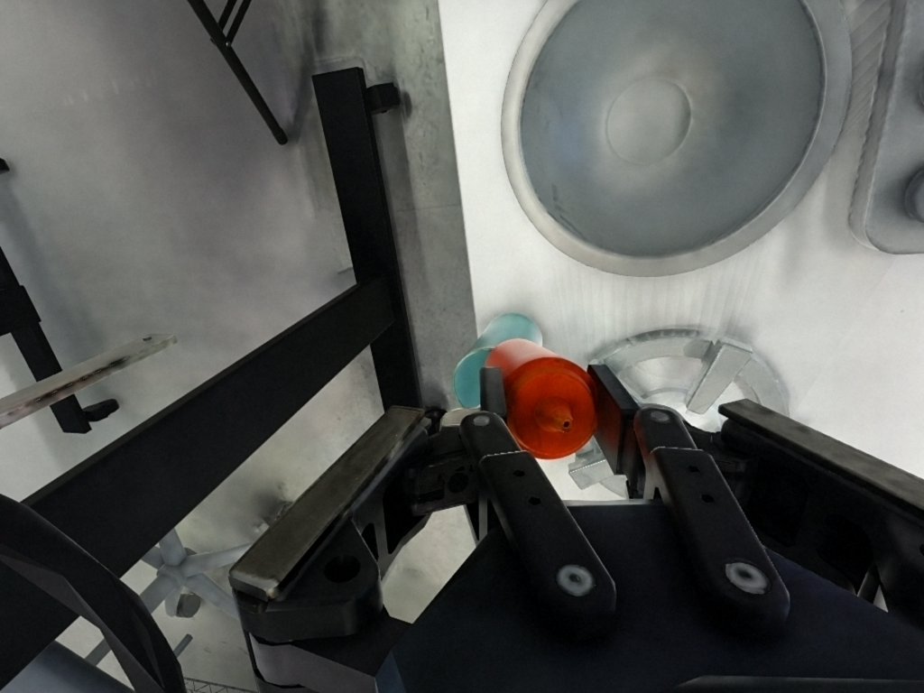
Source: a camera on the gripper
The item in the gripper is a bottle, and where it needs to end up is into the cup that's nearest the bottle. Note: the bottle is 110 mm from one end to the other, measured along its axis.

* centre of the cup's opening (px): (493, 387)
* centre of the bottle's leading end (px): (517, 371)
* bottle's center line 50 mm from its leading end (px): (532, 390)
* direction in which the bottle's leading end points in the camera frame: [-0.01, -0.10, 1.00]
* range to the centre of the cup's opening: 26.1 cm
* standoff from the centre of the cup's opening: 8.5 mm
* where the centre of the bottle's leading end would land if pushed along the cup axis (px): (519, 364)
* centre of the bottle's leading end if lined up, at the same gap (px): (490, 395)

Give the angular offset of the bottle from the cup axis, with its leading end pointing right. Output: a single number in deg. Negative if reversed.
-9

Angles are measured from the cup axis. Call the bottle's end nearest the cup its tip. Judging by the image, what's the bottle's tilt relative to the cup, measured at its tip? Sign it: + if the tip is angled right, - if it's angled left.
-9°

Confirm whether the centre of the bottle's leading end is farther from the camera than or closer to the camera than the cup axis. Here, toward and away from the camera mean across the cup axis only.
closer

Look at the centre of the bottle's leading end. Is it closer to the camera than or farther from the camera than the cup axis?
closer

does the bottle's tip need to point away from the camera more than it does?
no

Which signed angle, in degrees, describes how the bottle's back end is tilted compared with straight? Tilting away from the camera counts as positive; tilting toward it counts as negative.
-23°
